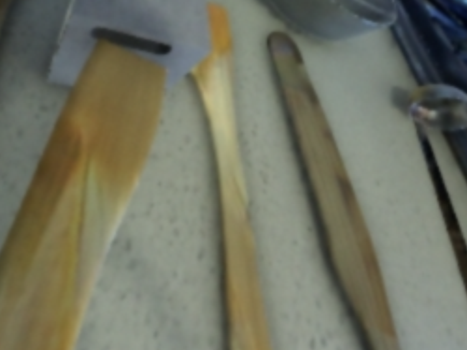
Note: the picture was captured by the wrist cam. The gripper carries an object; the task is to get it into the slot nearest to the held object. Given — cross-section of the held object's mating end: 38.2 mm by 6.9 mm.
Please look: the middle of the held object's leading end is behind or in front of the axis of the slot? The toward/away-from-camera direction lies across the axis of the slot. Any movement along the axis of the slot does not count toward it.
behind

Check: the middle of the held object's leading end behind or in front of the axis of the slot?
behind

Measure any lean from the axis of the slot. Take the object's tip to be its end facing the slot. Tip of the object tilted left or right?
Right

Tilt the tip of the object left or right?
Left

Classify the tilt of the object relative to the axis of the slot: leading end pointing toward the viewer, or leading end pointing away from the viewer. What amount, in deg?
away, 24.0 deg

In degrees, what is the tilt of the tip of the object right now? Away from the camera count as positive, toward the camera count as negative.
+24.0°
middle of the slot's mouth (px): (132, 42)
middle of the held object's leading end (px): (133, 55)
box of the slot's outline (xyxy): [90, 27, 171, 54]
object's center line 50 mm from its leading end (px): (107, 142)
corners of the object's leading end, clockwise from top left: (100, 35), (169, 67), (164, 74), (96, 43)
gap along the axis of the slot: 6 mm
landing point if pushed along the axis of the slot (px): (134, 45)
